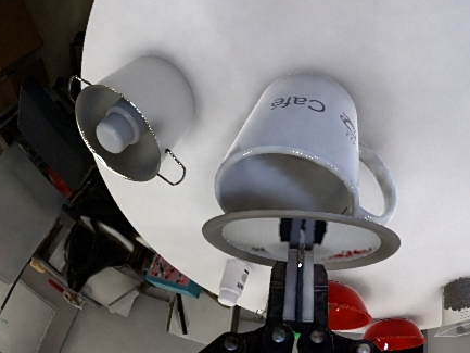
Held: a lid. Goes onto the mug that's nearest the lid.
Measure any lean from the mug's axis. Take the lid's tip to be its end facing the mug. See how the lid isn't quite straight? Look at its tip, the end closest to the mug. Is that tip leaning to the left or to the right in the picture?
Left
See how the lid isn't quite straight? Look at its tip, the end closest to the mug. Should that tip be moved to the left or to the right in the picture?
Right
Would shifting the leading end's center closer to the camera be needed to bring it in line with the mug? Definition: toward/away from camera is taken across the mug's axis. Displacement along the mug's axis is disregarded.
Yes
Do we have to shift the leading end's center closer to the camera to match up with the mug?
Yes
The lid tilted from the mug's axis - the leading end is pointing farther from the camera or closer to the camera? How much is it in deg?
15 degrees closer
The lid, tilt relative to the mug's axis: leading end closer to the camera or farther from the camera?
Closer
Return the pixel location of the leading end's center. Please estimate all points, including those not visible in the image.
(300, 244)
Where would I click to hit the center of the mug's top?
(283, 208)
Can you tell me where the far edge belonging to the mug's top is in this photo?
(277, 245)
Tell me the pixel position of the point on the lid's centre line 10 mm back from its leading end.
(299, 263)
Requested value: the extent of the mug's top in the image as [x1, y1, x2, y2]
[213, 148, 358, 247]
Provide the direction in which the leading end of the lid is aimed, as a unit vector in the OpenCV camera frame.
[0.08, -0.82, 0.56]
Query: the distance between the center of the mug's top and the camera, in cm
14.7 cm
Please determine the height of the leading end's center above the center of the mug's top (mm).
19
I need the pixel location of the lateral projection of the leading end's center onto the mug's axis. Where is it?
(275, 236)
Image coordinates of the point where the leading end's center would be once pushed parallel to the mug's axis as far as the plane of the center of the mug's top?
(305, 215)
